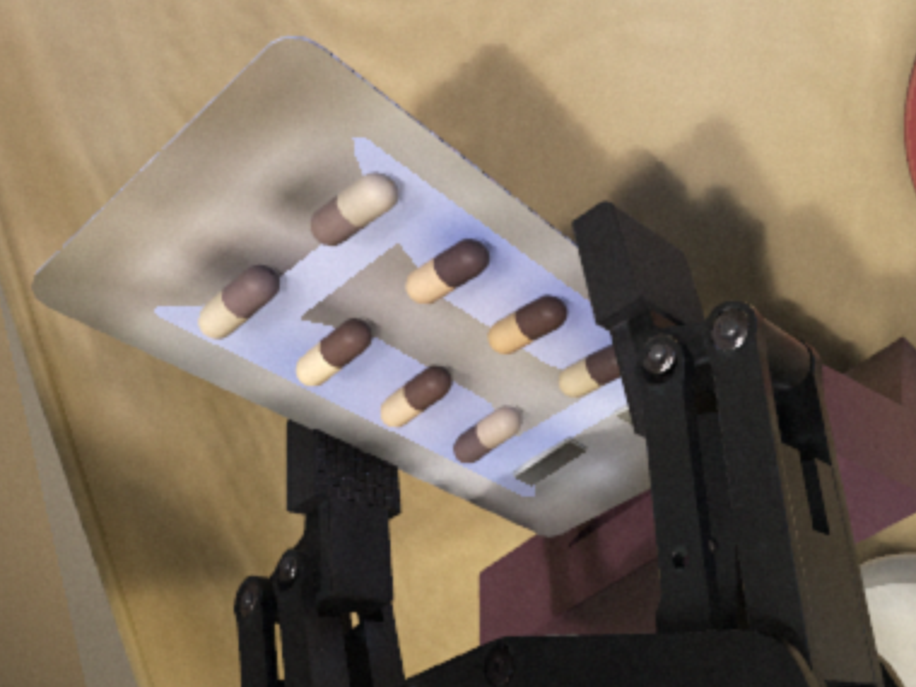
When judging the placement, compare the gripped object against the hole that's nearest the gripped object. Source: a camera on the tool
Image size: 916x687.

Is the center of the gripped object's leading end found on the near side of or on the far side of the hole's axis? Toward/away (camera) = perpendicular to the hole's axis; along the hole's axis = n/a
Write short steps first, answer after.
Leading end at (665, 480), hole at (657, 483)
Gap along the axis ≈ 8.1 mm
Pushed straight in, it lands at (694, 490)
Its miss has a component of 37.3 px to the near side
Scale that way ≈ 3.28 px/mm
Offset = 37.3 / 3.28 = 11.4 mm
Answer: Near side
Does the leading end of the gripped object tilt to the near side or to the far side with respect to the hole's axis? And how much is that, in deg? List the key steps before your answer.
Leading end at (665, 480)
50 mm back along its center line: (482, 372)
If it were straight, that would be at (448, 402)
The difference has a component of 16.9 px to the near side
At about 2.82 px/mm, that's 16.9 / 2.82 = 6.0 mm
Its rear end leans asin(6.0 / 50) = 7° that way, so its leading end points to the far side
Answer: 7 degrees to the far side
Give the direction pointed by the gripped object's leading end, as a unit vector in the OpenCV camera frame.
[0.63, 0.49, 0.60]
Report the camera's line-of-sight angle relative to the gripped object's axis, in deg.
43
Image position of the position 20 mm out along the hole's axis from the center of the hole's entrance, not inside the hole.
(584, 458)
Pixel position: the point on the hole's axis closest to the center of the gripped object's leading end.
(629, 473)
